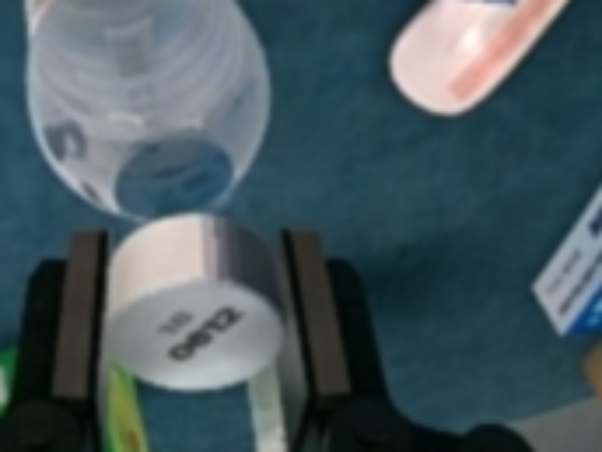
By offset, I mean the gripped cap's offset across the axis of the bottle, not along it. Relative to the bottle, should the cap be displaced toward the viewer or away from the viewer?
Away from the viewer

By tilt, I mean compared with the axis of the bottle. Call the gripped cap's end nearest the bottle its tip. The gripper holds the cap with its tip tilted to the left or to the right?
The tip is tilted to the right.

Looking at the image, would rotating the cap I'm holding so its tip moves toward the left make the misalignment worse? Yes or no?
No
